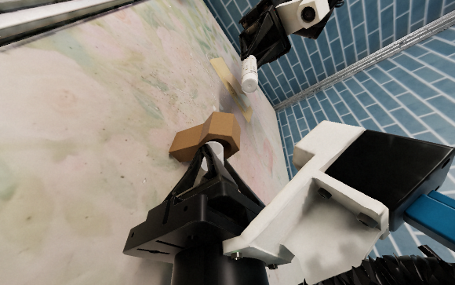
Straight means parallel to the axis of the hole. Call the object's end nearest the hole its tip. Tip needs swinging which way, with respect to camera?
Toward the camera.
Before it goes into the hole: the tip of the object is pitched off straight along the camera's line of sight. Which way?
Away from the lens
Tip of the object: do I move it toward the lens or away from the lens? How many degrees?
Toward the lens, 6.1°
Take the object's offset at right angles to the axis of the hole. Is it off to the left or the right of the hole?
left
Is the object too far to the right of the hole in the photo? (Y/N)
N
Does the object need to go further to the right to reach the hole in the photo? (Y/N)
Y
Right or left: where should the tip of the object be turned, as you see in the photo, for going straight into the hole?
right
